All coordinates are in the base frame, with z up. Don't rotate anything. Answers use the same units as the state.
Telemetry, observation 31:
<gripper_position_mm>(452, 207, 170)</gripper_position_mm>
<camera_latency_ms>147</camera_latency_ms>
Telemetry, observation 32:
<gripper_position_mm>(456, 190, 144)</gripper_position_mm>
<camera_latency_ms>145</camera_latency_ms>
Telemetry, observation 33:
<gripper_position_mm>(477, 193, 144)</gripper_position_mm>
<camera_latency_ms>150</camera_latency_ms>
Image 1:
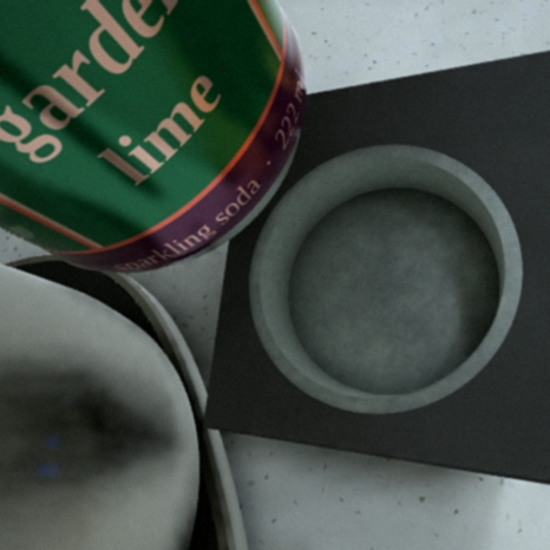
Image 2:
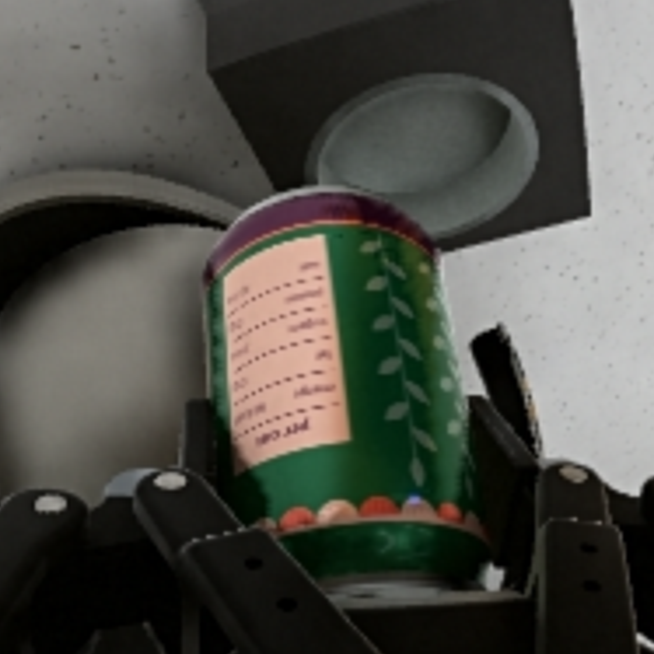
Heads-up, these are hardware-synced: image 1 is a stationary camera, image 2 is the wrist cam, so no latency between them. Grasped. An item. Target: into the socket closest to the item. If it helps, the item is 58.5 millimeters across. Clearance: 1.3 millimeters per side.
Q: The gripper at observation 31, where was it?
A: (452, 207, 170)
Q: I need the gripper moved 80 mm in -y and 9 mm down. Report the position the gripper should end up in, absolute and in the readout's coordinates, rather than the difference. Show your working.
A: Now at (477, 193, 144)
Move by (0, -80, -9)
x: 477 + 0 = 477
y: 193 - 80 = 113
z: 144 - 9 = 135
=> (477, 113, 135)
